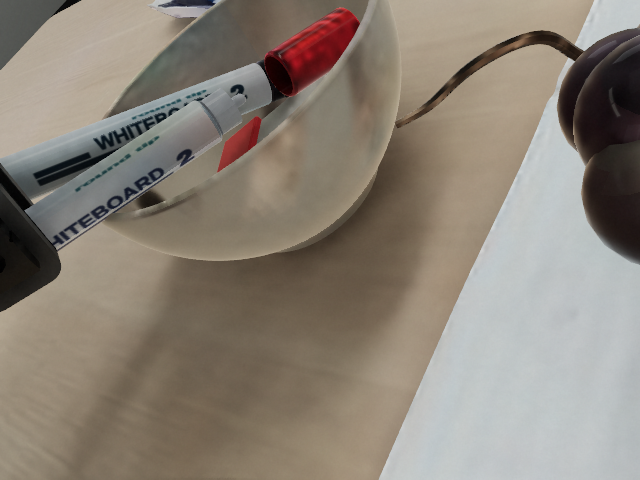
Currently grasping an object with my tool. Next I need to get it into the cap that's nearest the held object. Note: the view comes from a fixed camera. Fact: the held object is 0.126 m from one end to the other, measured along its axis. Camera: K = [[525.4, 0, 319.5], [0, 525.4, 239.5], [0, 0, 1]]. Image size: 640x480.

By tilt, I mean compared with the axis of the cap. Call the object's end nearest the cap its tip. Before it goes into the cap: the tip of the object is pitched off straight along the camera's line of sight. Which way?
Toward the lens
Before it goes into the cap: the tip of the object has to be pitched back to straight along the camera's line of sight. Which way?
Away from the lens
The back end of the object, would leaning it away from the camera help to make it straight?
No
